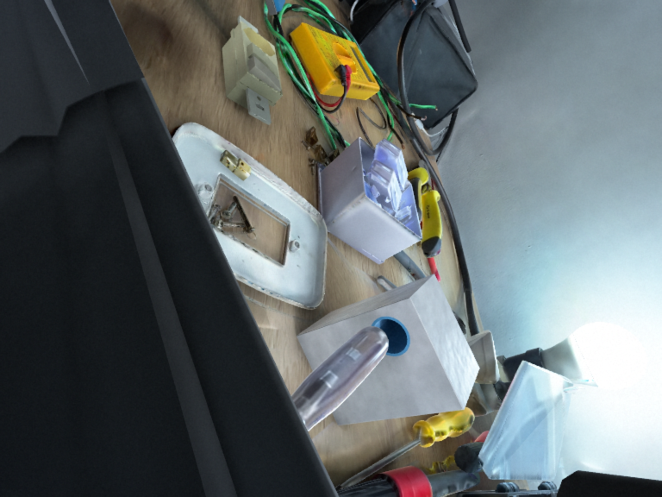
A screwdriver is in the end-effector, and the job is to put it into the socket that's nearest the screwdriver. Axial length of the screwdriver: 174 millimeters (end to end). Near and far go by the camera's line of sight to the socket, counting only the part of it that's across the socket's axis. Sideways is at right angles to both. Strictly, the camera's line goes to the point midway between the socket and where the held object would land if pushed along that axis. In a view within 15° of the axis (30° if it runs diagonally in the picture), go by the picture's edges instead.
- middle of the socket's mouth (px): [389, 336]
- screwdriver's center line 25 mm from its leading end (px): [353, 361]
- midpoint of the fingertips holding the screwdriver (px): [232, 489]
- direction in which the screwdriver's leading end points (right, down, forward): [0.52, -0.20, 0.83]
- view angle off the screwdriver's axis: 35 deg
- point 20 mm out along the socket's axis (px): [373, 353]
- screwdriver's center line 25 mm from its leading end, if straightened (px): [353, 362]
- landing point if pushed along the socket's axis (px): [384, 330]
